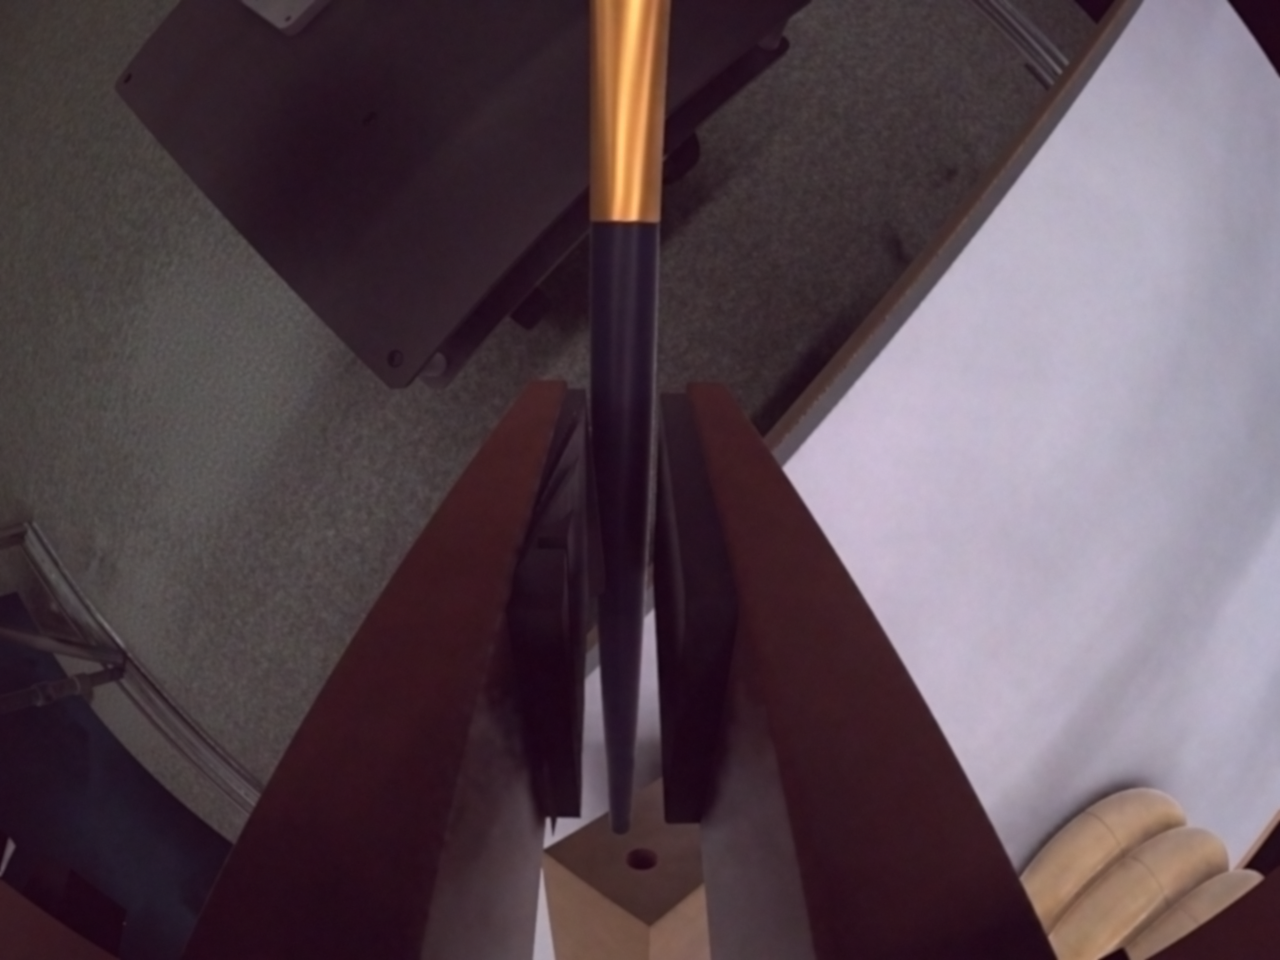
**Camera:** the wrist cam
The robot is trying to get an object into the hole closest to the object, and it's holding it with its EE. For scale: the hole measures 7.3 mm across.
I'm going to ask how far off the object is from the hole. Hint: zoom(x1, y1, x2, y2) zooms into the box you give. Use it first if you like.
zoom(500, 710, 700, 910)
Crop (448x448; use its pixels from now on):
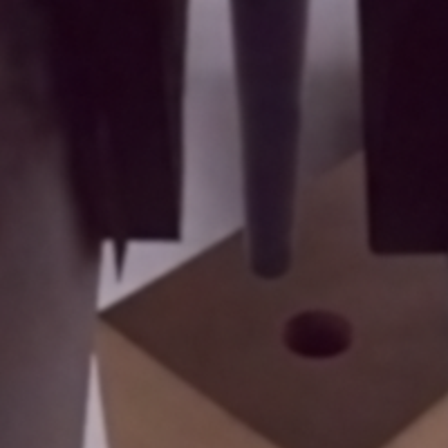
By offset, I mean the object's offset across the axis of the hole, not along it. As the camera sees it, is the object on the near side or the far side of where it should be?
the near side
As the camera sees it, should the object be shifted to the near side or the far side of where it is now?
the far side
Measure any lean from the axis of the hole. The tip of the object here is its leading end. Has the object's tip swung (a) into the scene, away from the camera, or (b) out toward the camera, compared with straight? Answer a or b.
a
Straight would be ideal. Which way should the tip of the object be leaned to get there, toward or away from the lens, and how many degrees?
Toward the lens, 18°
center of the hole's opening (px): [317, 334]
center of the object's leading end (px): [270, 269]
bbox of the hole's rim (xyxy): [280, 309, 355, 359]
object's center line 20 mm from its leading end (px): [269, 150]
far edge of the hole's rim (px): [317, 309]
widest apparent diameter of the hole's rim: 75 px
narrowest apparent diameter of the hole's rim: 50 px
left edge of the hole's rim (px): [280, 334]
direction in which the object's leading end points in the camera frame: [-0.02, 0.90, 0.44]
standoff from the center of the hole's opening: 12.4 mm
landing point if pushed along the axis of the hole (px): [271, 358]
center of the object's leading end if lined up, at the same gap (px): [318, 245]
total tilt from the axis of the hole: 18 deg
